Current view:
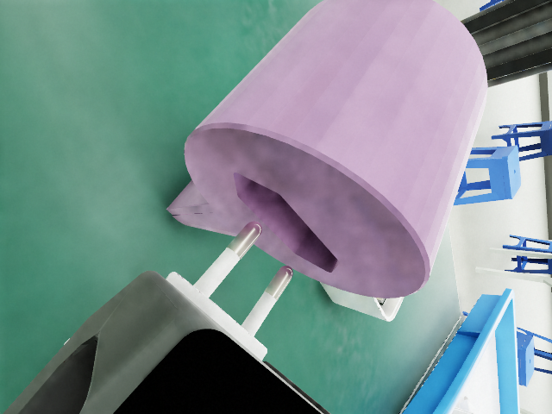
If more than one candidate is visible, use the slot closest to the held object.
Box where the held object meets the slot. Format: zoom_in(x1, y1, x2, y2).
zoom_in(180, 100, 470, 390)
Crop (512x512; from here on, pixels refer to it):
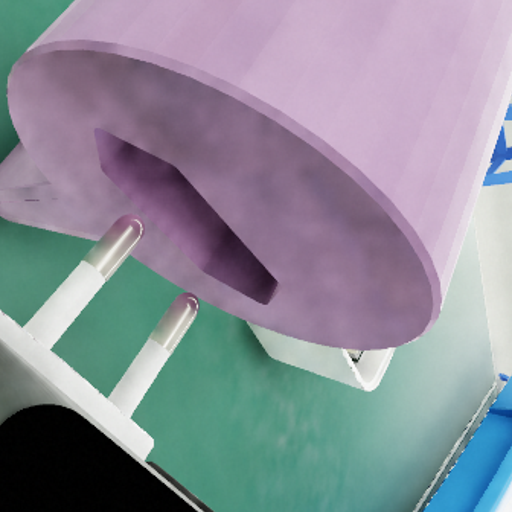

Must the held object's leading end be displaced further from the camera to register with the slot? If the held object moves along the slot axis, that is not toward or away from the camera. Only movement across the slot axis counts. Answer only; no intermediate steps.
No

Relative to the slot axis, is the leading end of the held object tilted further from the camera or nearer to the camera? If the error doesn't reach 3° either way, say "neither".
neither

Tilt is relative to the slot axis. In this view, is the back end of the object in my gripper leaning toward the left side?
Yes

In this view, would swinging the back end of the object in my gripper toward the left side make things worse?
Yes

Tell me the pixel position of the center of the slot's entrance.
(191, 228)

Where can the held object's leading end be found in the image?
(168, 259)

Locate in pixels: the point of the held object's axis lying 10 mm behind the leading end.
(124, 318)

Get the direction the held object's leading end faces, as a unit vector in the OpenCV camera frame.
[0.57, -0.71, 0.42]

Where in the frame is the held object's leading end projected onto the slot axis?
(181, 243)

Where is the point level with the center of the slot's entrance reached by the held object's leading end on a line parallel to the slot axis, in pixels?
(177, 245)

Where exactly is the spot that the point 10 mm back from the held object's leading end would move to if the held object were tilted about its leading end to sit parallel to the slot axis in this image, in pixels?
(129, 322)

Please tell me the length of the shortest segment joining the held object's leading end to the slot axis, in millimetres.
8.6 mm
